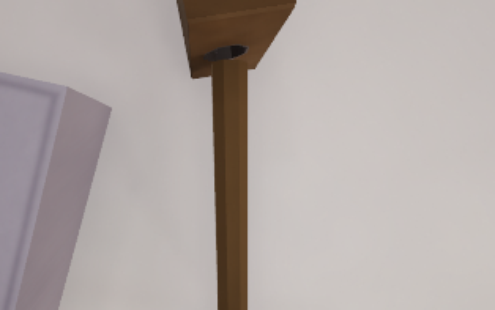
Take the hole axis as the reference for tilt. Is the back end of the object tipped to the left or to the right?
left
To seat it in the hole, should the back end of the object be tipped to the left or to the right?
right
